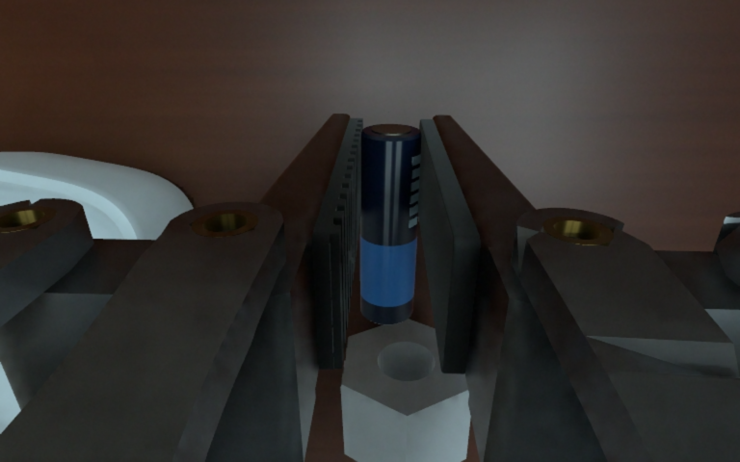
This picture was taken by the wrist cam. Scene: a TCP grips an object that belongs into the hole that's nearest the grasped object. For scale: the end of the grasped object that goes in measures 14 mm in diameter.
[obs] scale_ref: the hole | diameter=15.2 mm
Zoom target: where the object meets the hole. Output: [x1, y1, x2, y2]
[240, 112, 590, 462]
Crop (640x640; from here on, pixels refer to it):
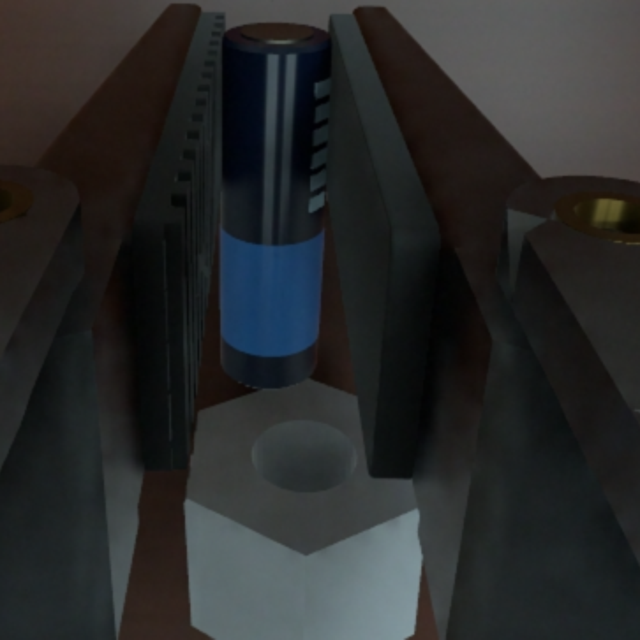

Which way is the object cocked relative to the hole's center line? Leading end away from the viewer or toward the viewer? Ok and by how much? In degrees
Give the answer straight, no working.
1° toward

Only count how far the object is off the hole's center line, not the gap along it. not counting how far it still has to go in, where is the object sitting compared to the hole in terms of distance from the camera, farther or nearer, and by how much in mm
farther, 5.9 mm
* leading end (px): (268, 370)
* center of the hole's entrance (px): (304, 454)
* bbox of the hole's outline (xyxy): [251, 420, 356, 492]
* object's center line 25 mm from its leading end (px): (272, 217)
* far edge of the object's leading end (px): (269, 345)
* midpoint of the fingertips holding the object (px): (275, 92)
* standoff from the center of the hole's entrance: 10.4 mm
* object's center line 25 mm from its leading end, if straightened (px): (267, 218)
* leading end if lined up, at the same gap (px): (305, 397)
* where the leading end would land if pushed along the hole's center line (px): (268, 426)
